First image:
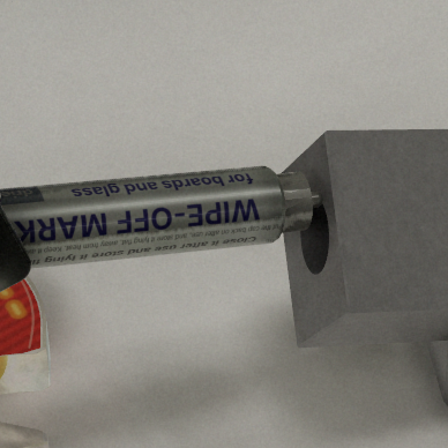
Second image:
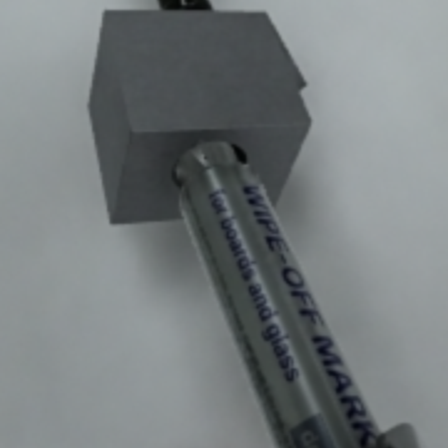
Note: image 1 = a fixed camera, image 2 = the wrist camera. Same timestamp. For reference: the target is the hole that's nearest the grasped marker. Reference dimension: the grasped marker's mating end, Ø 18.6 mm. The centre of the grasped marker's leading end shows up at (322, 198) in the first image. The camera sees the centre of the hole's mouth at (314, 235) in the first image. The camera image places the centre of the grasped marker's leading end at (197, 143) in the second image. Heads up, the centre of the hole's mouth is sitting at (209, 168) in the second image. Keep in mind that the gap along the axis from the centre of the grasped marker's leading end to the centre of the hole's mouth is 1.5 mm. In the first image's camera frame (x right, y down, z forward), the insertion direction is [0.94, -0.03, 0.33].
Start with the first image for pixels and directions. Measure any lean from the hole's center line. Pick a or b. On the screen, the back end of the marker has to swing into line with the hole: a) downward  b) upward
b
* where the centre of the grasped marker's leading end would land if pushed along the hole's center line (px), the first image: (327, 198)
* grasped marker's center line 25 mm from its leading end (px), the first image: (226, 207)
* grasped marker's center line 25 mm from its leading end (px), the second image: (234, 227)

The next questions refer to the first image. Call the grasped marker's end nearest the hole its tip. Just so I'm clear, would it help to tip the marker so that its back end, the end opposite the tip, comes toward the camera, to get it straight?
No
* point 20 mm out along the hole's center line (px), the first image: (237, 237)

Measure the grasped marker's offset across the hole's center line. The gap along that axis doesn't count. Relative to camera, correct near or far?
Far

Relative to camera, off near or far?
Near
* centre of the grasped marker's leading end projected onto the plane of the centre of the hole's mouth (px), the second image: (196, 138)
